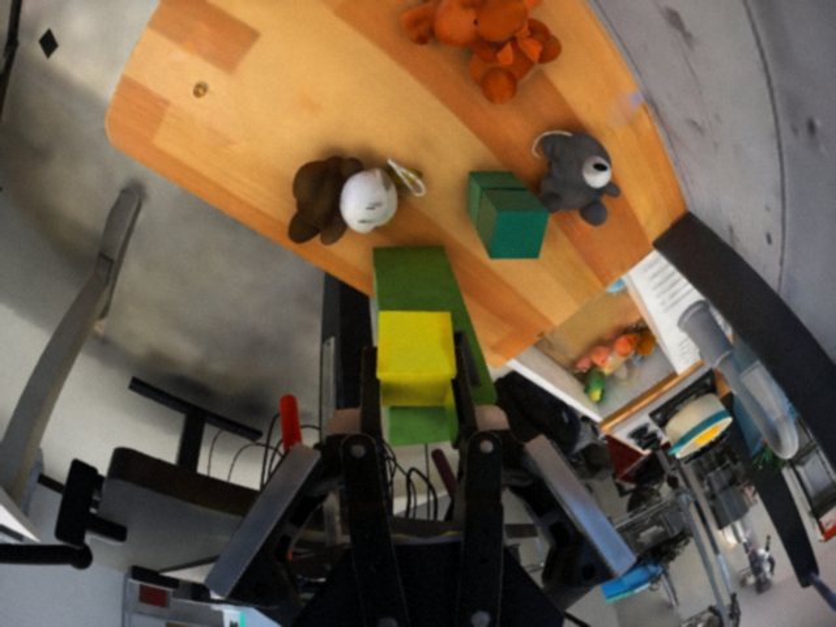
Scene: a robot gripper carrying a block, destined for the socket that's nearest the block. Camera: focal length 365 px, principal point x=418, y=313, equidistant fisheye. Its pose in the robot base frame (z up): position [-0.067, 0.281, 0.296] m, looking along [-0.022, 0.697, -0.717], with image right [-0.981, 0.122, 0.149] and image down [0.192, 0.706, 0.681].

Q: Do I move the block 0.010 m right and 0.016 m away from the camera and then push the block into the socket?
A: Not yet. Swing the block's tail end 9° away from the camera, pivoting on its leading end. Turn it 6° counterclockwise, as seen from its tail end. Then make that move, and push it straight in.

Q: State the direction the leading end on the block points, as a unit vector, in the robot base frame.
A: [0.16, 0.98, -0.15]

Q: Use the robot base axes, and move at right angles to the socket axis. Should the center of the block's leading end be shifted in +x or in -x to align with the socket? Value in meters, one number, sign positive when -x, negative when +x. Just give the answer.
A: 0.014

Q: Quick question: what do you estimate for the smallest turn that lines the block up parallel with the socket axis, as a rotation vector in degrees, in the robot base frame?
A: [8, -2, -2]

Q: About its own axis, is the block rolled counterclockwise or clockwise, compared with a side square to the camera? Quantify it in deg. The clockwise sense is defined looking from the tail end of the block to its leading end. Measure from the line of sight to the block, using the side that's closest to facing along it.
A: Counterclockwise, 6°

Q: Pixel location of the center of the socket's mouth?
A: x=436, y=359

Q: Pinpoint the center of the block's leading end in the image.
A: x=412, y=376

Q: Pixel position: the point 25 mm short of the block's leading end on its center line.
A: x=415, y=346

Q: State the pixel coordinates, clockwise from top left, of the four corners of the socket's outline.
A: x=397, y=336, x=462, y=332, x=478, y=384, x=405, y=391

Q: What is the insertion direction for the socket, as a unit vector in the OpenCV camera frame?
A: [-0.06, 0.73, 0.68]

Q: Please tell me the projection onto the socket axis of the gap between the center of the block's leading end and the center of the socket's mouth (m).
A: 0.005 m

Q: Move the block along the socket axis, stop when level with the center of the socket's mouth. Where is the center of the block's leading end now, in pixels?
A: x=411, y=382
